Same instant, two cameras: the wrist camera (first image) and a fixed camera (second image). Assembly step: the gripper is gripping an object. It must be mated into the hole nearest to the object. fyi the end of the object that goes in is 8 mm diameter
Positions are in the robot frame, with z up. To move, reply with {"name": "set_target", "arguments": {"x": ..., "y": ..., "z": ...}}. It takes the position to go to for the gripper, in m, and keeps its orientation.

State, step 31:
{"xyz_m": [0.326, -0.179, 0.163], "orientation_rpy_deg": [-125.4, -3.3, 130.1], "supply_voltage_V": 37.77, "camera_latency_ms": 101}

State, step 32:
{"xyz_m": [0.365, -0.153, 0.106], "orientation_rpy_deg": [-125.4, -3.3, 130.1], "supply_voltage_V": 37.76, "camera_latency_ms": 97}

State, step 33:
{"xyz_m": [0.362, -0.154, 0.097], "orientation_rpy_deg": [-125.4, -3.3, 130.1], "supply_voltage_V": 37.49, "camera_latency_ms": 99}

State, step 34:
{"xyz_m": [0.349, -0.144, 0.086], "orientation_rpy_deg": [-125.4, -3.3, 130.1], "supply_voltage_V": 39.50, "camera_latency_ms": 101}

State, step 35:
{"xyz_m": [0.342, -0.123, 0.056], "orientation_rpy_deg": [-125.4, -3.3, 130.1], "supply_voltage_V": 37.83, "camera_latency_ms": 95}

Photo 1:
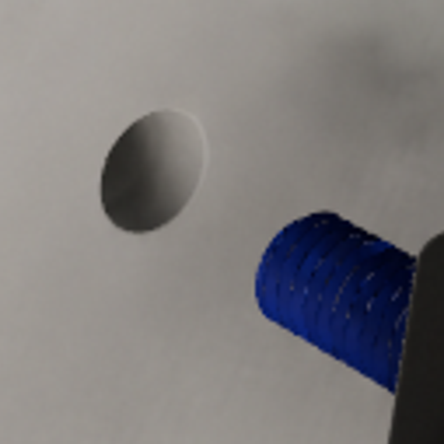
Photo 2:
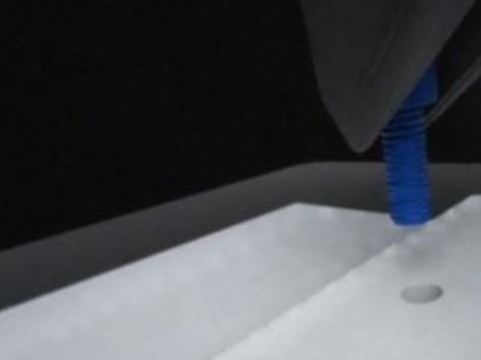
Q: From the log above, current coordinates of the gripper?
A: [0.342, -0.123, 0.056]
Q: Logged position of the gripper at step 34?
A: [0.349, -0.144, 0.086]
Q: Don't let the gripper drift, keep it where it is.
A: {"name": "set_target", "arguments": {"x": 0.342, "y": -0.123, "z": 0.056}}
